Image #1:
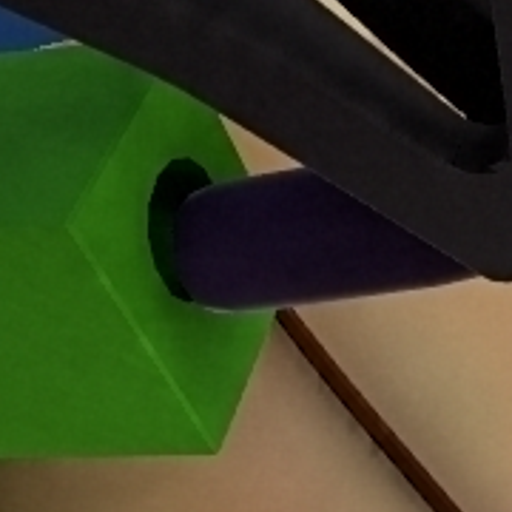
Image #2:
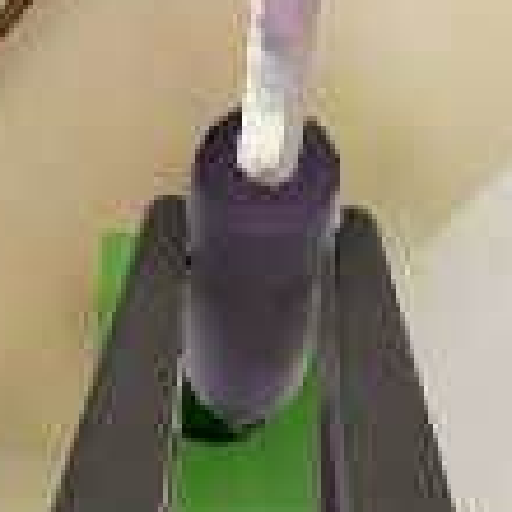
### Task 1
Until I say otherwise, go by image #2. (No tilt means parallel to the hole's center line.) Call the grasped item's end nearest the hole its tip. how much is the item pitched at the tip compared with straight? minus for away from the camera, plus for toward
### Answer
-5°
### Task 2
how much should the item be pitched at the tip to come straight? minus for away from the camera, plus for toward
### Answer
+5°
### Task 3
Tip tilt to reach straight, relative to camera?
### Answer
5° toward the camera.
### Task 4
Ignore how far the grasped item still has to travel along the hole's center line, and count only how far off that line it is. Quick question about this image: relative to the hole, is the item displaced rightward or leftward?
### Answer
It's displaced rightward.
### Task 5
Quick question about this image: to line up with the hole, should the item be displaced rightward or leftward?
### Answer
It should be displaced leftward.
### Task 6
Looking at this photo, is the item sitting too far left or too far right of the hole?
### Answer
It's sitting too far right.
